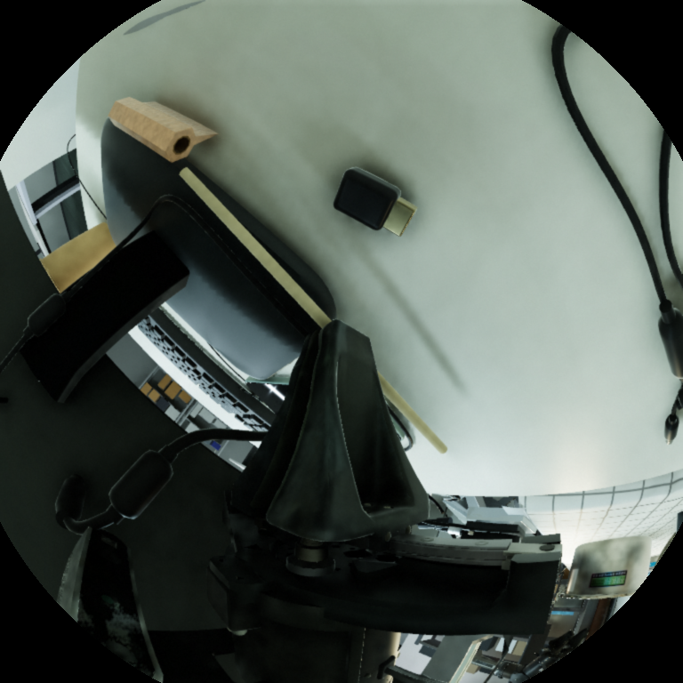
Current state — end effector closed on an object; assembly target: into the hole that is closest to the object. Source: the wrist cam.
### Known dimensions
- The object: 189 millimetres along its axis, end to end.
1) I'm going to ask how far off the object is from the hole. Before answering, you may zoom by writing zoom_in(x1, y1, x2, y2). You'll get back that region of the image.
zoom_in(140, 120, 240, 220)
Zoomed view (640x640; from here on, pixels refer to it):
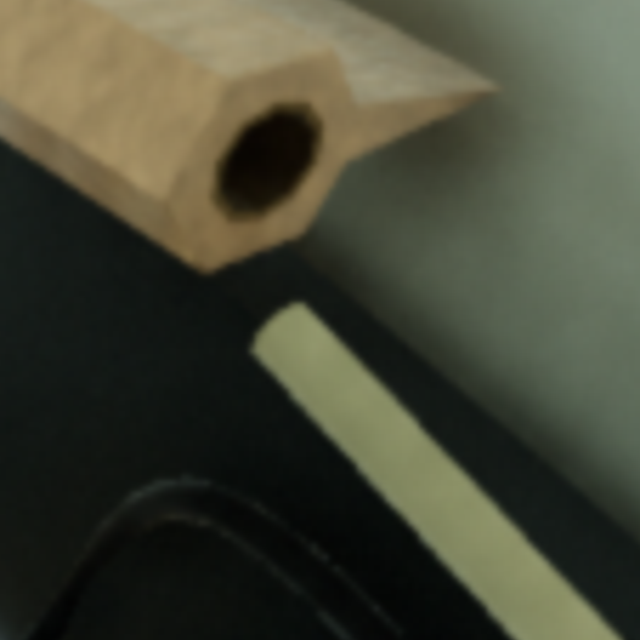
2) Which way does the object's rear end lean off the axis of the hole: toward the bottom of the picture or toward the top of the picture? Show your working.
Leading end at (281, 330)
20 mm back along its center line: (466, 530)
If it were straight, that would be at (482, 474)
The difference has a component of 58.8 px toward the bottom of the picture
At about 17.25 px/mm, that's 58.8 / 17.25 = 3.4 mm
Its rear end leans asin(3.4 / 20) = 10° that way, so its leading end points toward the top of the picture
So: down
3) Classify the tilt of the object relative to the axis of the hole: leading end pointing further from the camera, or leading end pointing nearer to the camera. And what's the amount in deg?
nearer, 10°
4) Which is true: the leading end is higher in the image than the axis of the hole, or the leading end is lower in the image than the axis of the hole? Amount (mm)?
lower, 8.4 mm
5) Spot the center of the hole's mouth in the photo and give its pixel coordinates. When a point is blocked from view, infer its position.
(268, 161)
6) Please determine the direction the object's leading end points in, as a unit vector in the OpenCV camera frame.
[-0.64, -0.69, -0.34]
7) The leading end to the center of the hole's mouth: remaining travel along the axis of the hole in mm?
11.4 mm
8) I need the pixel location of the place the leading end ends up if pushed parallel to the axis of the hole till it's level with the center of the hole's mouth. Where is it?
(183, 263)
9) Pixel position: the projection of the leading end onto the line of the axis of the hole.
(369, 225)
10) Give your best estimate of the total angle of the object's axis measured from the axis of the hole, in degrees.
14°
